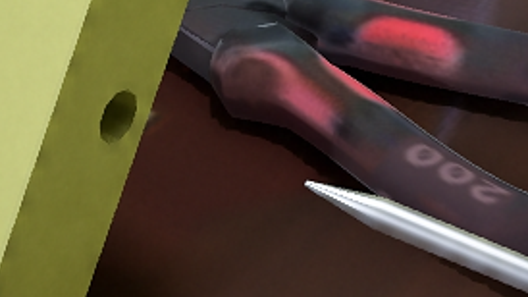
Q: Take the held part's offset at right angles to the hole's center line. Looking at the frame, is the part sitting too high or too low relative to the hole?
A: Too high
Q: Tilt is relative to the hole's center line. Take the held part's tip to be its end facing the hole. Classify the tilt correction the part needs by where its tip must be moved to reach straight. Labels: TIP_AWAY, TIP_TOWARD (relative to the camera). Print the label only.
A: TIP_AWAY
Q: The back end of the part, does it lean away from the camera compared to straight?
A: Yes
